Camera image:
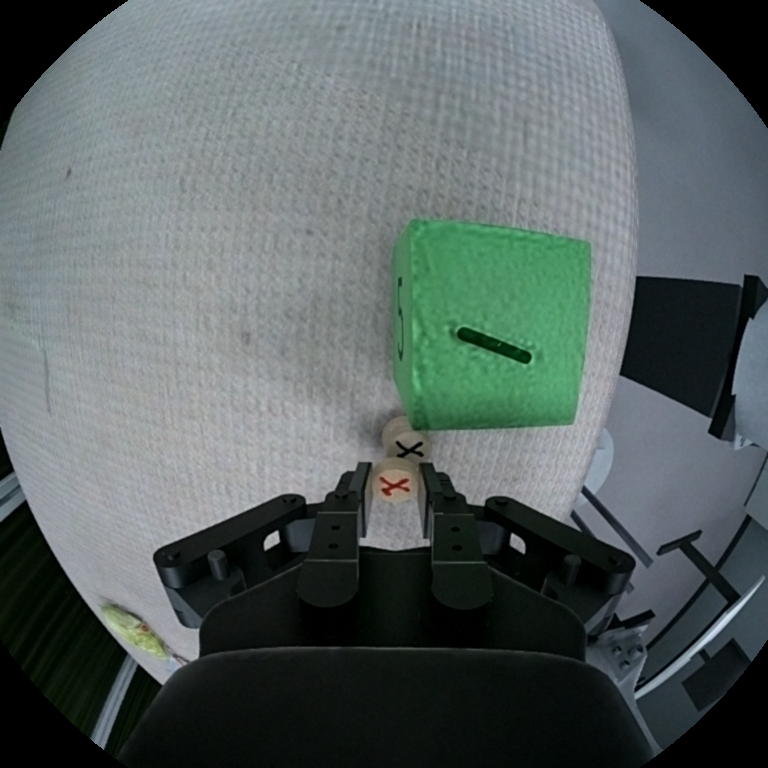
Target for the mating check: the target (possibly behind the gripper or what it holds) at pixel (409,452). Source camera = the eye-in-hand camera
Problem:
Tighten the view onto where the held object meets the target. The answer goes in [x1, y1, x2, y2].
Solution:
[340, 400, 480, 540]
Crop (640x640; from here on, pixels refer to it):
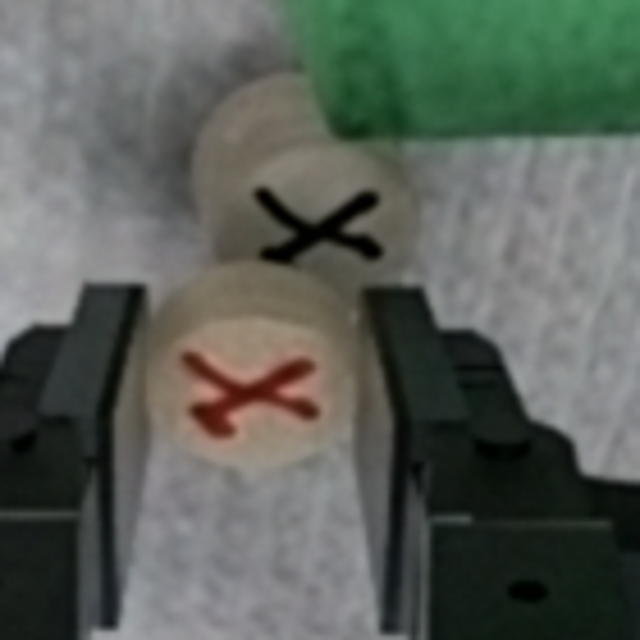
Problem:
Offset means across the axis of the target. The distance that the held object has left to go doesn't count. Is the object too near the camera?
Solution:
No
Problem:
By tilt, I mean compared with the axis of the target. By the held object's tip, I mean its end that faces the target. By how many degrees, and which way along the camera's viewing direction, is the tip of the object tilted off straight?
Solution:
7° toward the camera
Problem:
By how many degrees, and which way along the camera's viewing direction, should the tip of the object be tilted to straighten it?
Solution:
7° away from the camera
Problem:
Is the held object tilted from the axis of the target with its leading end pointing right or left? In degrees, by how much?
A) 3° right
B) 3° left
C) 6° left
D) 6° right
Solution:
D
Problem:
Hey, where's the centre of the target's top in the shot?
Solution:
(318, 238)
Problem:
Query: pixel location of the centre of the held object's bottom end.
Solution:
(252, 337)
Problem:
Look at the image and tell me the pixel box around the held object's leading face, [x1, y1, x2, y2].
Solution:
[148, 255, 357, 412]
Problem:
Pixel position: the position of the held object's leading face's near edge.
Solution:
(235, 256)
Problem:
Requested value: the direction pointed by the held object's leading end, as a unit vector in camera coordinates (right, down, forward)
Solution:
[0.04, -0.42, 0.91]
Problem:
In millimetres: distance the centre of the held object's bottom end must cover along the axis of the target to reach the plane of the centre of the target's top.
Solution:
3.7 mm
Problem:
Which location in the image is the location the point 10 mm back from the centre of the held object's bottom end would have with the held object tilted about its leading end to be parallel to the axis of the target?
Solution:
(259, 388)
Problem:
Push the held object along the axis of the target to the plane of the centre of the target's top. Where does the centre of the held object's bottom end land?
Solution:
(250, 320)
